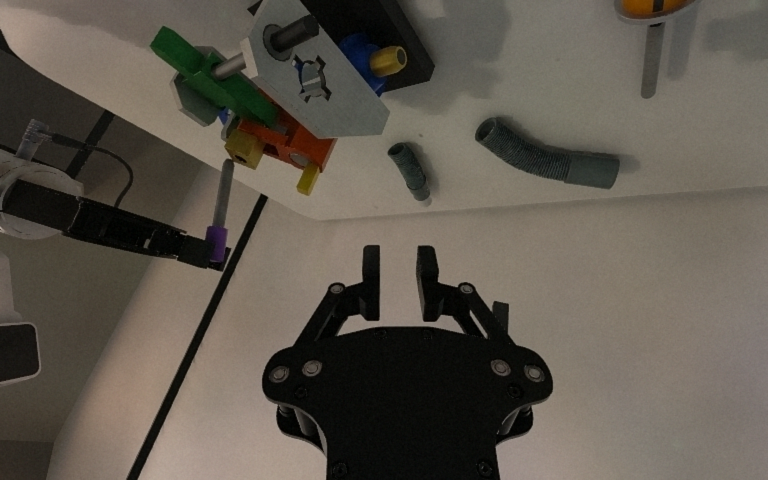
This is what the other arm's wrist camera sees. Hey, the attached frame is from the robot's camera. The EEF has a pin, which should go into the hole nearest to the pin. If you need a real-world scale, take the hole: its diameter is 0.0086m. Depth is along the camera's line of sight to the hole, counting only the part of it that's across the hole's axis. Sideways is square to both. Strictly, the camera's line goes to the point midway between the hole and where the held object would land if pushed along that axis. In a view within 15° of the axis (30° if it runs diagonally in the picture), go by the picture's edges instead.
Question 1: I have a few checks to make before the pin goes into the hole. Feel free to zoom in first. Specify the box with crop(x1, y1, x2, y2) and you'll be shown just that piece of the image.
crop(180, 120, 280, 220)
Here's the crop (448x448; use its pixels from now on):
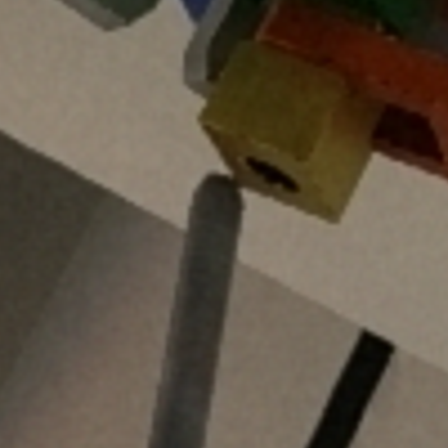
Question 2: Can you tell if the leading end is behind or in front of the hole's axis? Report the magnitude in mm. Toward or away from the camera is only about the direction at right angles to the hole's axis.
Can't tell exactly from this view: somewhere between 1.0 mm in front and 9.0 mm behind. A closer look or another angle would help.
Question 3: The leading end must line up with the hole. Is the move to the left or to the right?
right
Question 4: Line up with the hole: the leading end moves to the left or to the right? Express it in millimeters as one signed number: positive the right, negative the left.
6.0
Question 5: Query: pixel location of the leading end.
[222, 177]
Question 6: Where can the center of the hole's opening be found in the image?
[269, 174]
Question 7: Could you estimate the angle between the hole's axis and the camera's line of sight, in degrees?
72
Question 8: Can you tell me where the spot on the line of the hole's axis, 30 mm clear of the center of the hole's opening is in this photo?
[189, 334]
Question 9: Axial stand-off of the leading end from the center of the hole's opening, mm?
2.1 mm
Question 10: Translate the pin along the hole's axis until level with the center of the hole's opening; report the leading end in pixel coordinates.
[228, 167]
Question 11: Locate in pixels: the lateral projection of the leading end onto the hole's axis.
[264, 185]
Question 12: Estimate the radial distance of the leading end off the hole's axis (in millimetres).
9.1
